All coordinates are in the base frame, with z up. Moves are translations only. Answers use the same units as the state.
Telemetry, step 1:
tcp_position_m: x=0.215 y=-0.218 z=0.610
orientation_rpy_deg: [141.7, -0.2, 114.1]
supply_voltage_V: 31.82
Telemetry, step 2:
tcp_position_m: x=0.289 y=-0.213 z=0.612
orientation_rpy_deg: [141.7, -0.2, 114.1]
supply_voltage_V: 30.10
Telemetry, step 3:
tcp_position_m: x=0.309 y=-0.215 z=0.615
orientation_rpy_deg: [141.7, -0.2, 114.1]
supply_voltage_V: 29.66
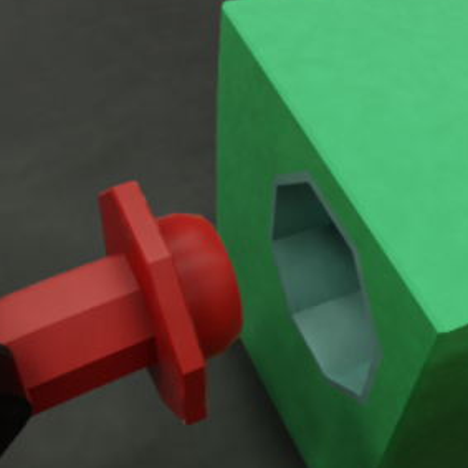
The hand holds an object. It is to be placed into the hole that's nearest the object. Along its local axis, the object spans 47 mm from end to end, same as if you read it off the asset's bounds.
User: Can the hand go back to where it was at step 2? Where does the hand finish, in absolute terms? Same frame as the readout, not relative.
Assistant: x=0.289 y=-0.213 z=0.612
